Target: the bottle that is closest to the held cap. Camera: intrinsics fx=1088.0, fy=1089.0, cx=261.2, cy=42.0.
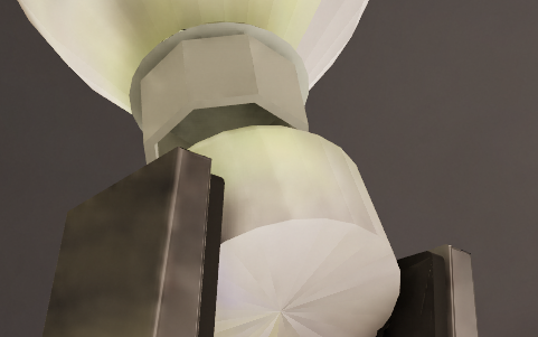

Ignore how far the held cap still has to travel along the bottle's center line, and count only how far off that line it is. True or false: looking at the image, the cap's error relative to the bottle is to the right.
True
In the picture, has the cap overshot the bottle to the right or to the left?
It has overshot to the right.
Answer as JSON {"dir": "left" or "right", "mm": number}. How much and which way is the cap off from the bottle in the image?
{"dir": "right", "mm": 1}
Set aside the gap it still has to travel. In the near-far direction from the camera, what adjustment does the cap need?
Move it farther from the camera.
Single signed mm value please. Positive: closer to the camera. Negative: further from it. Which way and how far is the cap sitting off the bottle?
5
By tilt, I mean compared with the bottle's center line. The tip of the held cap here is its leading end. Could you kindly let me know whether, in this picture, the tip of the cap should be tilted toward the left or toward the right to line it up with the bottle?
The tip should be tilted toward the right.
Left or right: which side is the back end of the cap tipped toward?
Right
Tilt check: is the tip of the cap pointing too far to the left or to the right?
left
